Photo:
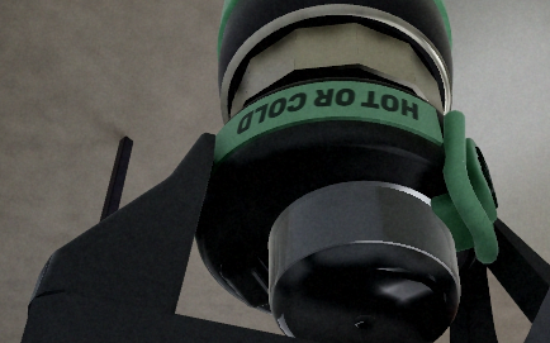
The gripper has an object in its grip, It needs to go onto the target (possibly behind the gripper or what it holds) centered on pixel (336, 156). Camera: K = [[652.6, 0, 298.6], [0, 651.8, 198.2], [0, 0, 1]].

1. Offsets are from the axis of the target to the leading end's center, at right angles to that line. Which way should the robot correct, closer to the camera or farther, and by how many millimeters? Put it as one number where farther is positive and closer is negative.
+3.8 mm
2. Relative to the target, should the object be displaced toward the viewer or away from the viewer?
Away from the viewer
